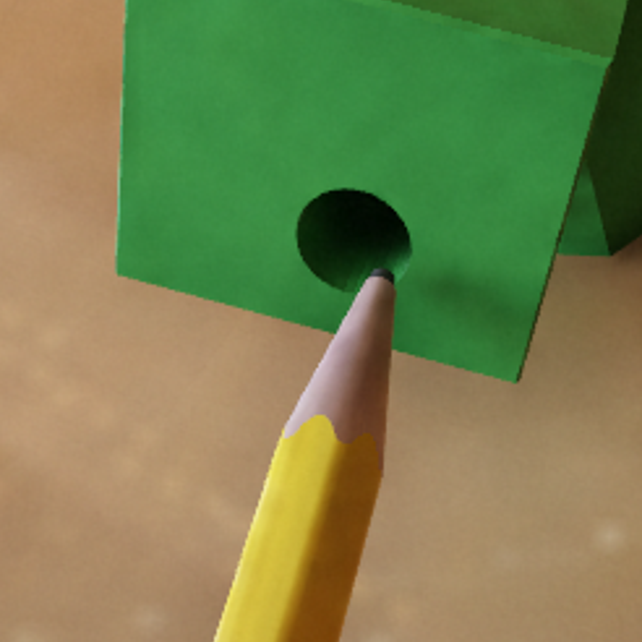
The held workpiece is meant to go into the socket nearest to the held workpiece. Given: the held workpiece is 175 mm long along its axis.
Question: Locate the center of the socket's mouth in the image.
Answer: (353, 243)
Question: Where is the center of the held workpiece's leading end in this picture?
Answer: (384, 273)
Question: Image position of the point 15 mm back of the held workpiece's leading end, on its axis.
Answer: (333, 442)
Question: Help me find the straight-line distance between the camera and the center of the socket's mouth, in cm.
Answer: 10.3 cm
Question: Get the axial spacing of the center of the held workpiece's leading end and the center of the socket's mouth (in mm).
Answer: 1.7
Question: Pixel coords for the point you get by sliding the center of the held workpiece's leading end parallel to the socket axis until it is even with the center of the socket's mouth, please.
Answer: (390, 259)
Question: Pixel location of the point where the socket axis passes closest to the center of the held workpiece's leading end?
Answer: (347, 256)
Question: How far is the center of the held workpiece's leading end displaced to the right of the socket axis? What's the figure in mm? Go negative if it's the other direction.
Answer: +2.8
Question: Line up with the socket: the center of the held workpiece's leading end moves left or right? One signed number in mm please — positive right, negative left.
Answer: -2.8
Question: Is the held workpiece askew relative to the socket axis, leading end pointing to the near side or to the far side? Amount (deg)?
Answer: 10° to the near side
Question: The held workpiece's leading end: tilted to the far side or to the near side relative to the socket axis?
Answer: near side
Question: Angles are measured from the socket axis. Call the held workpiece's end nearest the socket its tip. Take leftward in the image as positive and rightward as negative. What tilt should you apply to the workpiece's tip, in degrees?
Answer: -4°
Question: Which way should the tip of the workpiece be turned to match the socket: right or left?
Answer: Right
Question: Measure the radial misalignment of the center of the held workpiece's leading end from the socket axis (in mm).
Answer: 2.8
